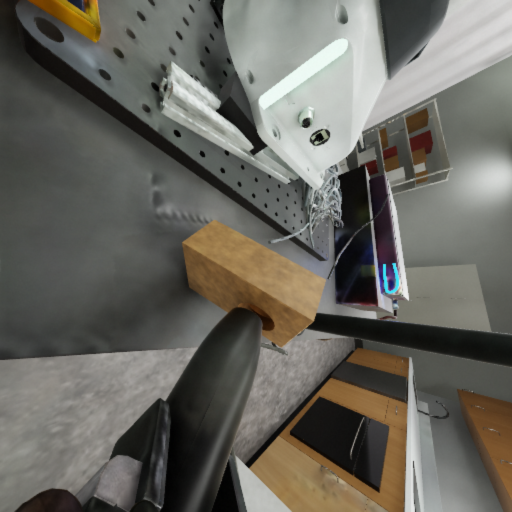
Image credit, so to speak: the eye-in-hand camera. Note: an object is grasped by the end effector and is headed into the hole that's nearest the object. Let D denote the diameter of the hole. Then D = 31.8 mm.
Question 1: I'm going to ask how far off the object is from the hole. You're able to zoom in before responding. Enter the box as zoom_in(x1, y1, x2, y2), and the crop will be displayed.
zoom_in(70, 232, 350, 512)
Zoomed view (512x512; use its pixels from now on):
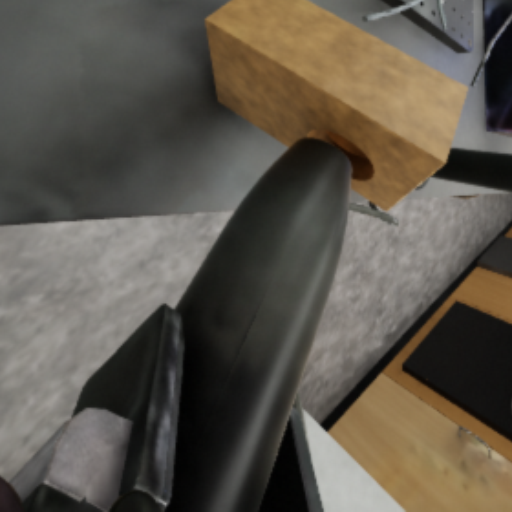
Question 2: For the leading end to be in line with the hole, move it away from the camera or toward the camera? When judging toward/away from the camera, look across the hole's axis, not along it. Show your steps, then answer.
Leading end at (324, 154), hole at (339, 155)
Gap along the axis ≈ 4.3 mm
Pushed straight in, it lands at (329, 145)
Its miss has a component of 2.9 px toward the camera
Scale that way ≈ 1.05 px/mm
Offset = 2.9 / 1.05 = 2.8 mm
Answer: away
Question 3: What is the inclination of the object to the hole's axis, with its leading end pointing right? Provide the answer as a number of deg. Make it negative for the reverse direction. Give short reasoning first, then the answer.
Leading end at (324, 154)
50 mm back along its center line: (255, 302)
If it were straight, that would be at (239, 291)
The difference has a component of 19.8 px right
At about 3.44 px/mm, that's 19.8 / 3.44 = 5.8 mm
Its back end leans asin(5.8 / 50) = 7° that way, so its leading end points left
Answer: -7
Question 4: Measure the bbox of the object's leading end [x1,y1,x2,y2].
[296, 134, 353, 172]
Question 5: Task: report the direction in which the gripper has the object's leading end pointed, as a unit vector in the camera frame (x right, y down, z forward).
[0.36, -0.62, 0.69]
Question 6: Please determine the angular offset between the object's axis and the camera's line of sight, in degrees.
65
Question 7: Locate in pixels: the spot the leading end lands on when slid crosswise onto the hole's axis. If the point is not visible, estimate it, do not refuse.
(334, 164)
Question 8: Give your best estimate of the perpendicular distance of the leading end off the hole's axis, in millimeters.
6.2
